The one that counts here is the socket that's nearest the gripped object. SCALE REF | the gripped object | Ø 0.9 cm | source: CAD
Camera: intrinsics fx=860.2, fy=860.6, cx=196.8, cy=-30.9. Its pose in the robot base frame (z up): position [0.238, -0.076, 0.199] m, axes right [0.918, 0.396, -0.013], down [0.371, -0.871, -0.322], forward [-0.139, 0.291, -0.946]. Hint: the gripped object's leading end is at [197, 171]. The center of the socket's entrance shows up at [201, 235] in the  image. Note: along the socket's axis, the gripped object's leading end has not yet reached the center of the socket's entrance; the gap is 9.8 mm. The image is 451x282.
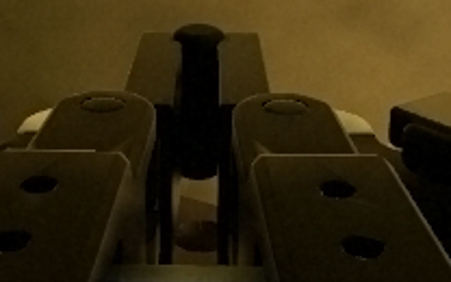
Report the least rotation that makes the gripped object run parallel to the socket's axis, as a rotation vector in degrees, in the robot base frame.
[-1, 0, 0]
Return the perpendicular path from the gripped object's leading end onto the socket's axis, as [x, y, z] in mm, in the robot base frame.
[1.3, -1.5, 2.9]
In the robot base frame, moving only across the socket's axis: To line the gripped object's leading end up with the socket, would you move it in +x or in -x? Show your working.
Move right ≈ 0.6 mm, along [0.92, 0.39, -0.01]
Move away from the camera ≈ -3.4 mm, along [-0.22, 0.49, -0.84]
x: 0.6 × 0.92 + -3.4 × -0.22 = 1.3 mm
Final answer: +x
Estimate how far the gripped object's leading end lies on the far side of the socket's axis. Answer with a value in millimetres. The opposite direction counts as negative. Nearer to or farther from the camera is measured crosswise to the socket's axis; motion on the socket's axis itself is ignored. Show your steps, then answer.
Leading end at [197, 171], socket at [201, 235]
Gap along the axis ≈ 9.8 mm
Pushed straight in, it lands at [197, 224]
Its miss has a component of 11.0 px away from the camera
Scale that way ≈ 3.23 px/mm
Offset = 11.0 / 3.23 = 3.4 mm
Final answer: +3.4
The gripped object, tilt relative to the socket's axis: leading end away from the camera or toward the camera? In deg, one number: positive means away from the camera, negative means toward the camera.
+1
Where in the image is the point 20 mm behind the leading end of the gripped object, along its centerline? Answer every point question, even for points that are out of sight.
[198, 57]
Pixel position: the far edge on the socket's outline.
[201, 220]
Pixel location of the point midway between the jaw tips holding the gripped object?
[198, 95]
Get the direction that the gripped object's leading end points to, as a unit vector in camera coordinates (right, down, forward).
[-0.01, 0.97, 0.25]
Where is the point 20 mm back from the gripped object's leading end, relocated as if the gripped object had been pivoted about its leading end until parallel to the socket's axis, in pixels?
[198, 56]
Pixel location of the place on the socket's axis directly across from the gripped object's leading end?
[201, 181]
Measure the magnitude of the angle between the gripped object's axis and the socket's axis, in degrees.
1 deg
